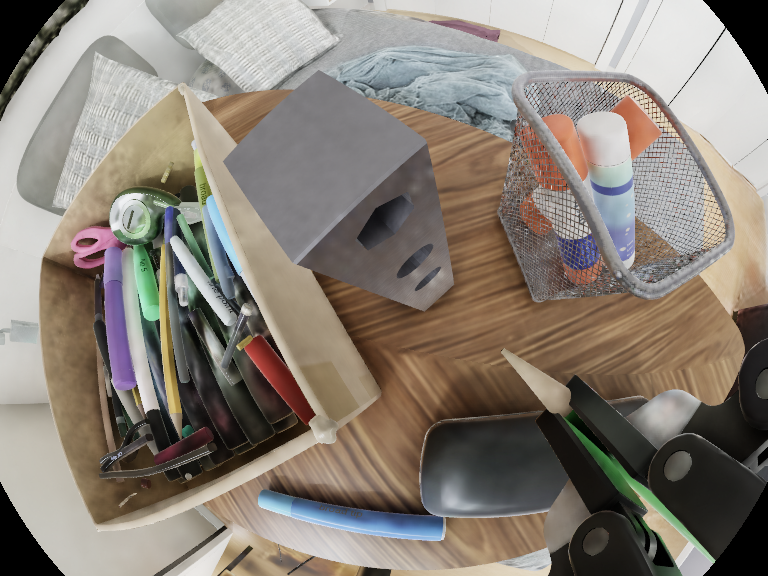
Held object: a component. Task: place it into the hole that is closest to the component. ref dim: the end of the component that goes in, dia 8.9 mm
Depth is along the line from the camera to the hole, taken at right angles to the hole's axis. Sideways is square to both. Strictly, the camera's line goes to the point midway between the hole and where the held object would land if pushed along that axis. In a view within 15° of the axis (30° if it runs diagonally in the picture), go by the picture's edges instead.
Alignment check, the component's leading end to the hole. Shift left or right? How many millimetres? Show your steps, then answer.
Leading end at (502, 349), hole at (415, 261)
Gap along the axis ≈ 33.4 mm
Pushed straight in, it lands at (419, 258)
Its miss has a component of 4.8 px right
Scale that way ≈ 3.63 px/mm
Offset = 4.8 / 3.63 = 1.3 mm
So: 1.3 mm left

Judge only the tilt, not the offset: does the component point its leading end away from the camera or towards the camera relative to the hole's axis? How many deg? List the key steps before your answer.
If it were straight, the component would be seen about 99° from end-on
It's seen about 96° from end-on
Its back end leans 99 - 96 = 3° towards the camera, so its leading end points away from the camera
So: 3° away

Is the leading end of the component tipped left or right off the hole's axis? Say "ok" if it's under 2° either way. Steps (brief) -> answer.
Leading end at (502, 349)
30 mm back along its center line: (578, 417)
If it were straight, that would be at (566, 426)
The difference has a component of 15.0 px right
At about 3.66 px/mm, that's 15.0 / 3.66 = 4.1 mm
Its back end leans asin(4.1 / 30) = 8° that way, so its leading end points left
So: Left
